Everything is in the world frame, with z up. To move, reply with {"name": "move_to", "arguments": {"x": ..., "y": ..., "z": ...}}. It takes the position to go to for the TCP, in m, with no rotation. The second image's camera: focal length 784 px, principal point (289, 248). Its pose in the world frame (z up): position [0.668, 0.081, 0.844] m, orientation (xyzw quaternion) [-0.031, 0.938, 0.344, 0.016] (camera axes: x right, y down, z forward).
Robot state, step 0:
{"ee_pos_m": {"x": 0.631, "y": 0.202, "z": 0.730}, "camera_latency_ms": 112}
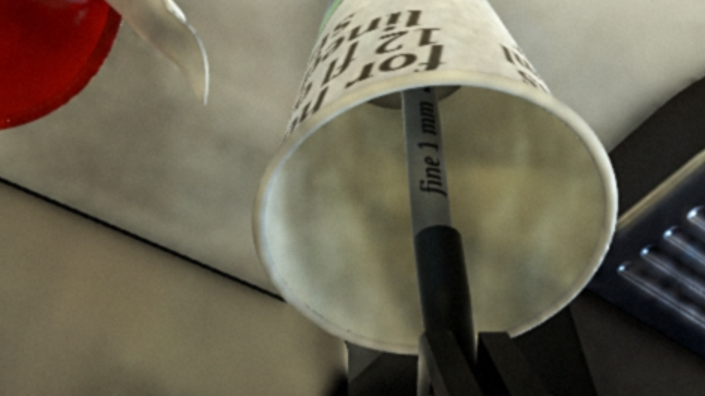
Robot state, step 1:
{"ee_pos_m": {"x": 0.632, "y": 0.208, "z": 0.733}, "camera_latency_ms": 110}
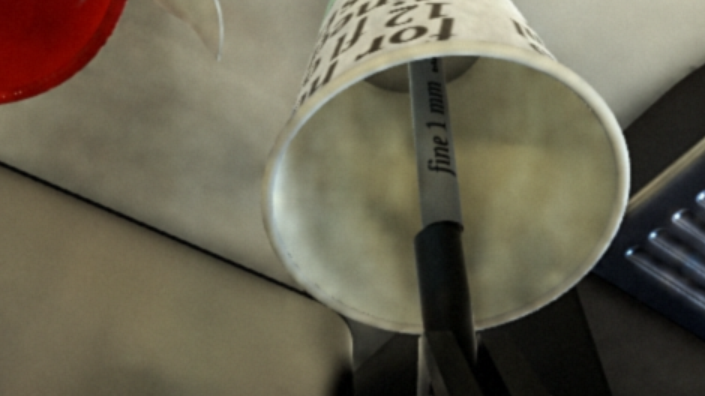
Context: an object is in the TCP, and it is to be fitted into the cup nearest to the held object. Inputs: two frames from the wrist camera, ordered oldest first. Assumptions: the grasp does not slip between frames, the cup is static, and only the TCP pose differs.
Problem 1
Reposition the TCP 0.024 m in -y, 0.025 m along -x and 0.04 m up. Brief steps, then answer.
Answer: Now at {"x": 0.632, "y": 0.208, "z": 0.733}
Move by {"x": -0.025, "y": -0.024, "z": 0.040}
x: 0.632 - 0.025 = 0.607
y: 0.208 - 0.024 = 0.184
z: 0.733 + 0.040 = 0.773
Answer: {"name": "move_to", "arguments": {"x": 0.607, "y": 0.184, "z": 0.773}}
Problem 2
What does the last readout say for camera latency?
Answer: 110 ms
